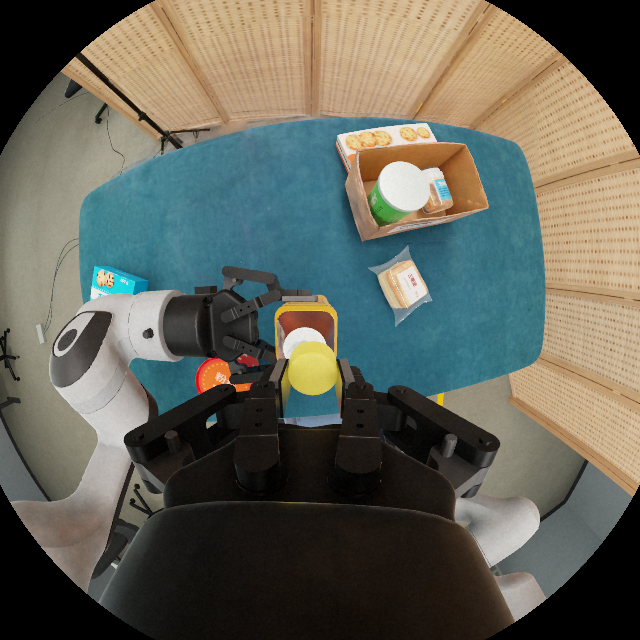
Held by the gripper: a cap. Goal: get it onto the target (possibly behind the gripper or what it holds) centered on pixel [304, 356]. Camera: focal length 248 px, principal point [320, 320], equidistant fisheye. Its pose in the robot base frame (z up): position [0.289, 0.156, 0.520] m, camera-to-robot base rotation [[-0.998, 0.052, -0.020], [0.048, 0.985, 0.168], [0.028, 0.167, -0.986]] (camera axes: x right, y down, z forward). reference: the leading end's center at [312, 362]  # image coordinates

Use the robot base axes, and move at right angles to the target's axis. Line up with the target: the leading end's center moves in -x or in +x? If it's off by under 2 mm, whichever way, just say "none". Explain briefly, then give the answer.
Move right ≈ -5.9 mm, along [-0.99, 0.11, 0.00]
Move away from the camera ≈ -2.0 mm, along [0.11, 0.99, 0.00]
x: -5.9 × -0.99 + -2.0 × 0.11 = 5.6 mm
=> +x

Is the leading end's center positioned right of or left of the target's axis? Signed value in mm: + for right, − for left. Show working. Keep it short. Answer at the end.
Leading end at [312, 362], target at [304, 356]
Gap along the axis ≈ 6.3 mm
Pushed straight on, it lands at [312, 359]
Its miss has a component of 8.6 px right
Scale that way ≈ 1.46 px/mm
Offset = 8.6 / 1.46 = 5.9 mm
=> 5.9

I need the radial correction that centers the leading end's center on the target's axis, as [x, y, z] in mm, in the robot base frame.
[5.6, -2.6, 0.0]

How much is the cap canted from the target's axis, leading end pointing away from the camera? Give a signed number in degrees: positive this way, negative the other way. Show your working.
If it were straight, the cap would be seen about 19° from end-on
It's seen about 28° from end-on
Its rear end leans 28 - 19 = 9° away from the camera, so its leading end points towards the camera
=> -9

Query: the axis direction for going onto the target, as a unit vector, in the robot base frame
[0.00, 0.00, -1.00]
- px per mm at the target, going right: 1.5
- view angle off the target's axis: 18°
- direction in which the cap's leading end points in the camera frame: [-0.03, -0.32, 0.95]
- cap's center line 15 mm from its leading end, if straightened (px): [312, 370]
